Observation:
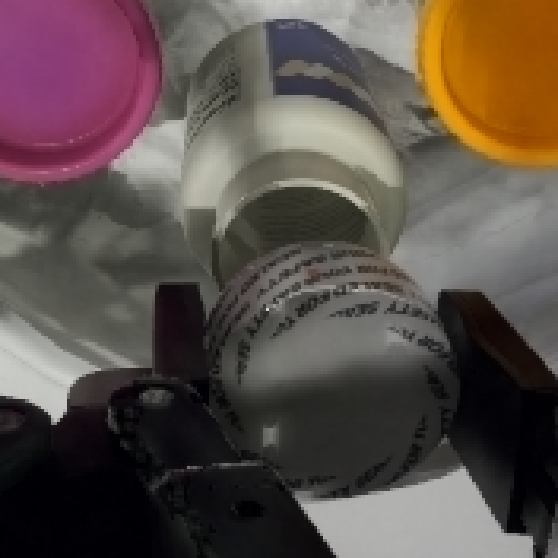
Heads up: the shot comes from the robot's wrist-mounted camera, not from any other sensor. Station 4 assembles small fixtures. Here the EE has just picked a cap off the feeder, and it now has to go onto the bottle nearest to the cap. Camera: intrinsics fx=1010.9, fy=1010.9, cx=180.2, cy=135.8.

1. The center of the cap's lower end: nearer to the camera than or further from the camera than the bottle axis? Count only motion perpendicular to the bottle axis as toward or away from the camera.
further

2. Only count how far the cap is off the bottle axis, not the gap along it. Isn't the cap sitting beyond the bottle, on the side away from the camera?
Yes

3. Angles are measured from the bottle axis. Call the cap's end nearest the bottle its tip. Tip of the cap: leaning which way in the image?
Left

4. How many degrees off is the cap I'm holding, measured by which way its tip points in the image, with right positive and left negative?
-4.1°
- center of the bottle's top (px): (300, 260)
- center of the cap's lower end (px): (315, 336)
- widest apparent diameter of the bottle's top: 180 px
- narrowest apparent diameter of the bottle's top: 155 px
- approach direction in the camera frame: [0.04, -0.39, 0.92]
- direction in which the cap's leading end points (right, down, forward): [-0.03, -0.37, 0.93]
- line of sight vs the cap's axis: 34.4 degrees
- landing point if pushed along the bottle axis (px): (307, 282)
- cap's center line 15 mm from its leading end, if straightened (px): (323, 391)
